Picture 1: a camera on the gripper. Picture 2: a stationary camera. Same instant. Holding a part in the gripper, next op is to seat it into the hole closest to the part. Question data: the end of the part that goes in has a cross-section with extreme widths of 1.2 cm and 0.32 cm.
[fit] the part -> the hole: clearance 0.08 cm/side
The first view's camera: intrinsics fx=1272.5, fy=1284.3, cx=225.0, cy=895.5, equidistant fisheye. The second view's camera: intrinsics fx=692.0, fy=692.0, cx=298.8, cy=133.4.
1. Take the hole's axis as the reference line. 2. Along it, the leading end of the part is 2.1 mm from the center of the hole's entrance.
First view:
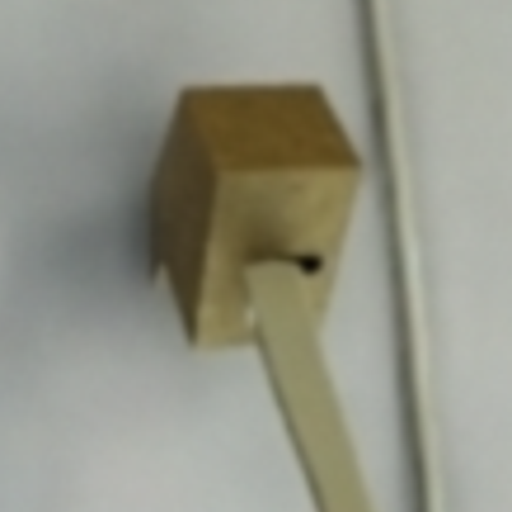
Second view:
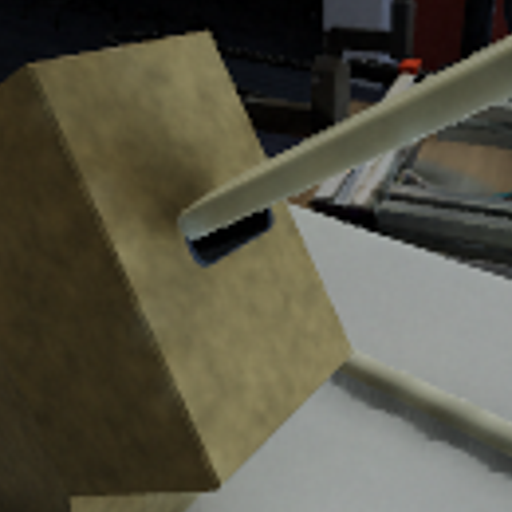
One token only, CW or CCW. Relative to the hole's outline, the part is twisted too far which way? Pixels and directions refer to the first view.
CCW
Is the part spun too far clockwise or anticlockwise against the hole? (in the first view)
anticlockwise
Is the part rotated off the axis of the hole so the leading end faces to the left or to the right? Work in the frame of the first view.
right
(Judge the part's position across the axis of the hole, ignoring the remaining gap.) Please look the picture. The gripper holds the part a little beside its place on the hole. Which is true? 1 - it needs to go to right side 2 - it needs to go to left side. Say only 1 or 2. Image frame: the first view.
1
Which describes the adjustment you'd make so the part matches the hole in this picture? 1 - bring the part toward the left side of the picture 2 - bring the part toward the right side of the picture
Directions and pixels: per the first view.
2
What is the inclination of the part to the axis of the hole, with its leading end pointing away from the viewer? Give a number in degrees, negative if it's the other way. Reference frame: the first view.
5
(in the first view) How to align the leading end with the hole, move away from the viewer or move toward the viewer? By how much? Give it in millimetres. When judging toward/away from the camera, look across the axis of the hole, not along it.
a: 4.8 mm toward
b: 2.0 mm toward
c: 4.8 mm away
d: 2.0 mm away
c
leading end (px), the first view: (267, 263)
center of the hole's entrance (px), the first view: (286, 266)
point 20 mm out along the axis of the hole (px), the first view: (315, 337)
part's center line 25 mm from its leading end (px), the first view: (288, 351)
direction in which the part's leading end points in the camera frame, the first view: [-0.13, -0.92, 0.37]
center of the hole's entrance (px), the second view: (232, 226)
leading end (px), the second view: (206, 211)
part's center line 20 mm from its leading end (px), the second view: (326, 154)
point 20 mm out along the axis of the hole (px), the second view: (364, 176)
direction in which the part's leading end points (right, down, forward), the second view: [-0.65, 0.34, 0.68]
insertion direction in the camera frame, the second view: [-0.73, 0.34, 0.60]
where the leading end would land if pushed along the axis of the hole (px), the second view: (193, 216)
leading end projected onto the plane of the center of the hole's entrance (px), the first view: (264, 256)
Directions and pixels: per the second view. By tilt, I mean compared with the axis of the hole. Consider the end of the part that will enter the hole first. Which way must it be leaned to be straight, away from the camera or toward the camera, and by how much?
Toward the camera, 7°
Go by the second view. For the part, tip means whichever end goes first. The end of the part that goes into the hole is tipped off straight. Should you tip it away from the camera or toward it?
toward
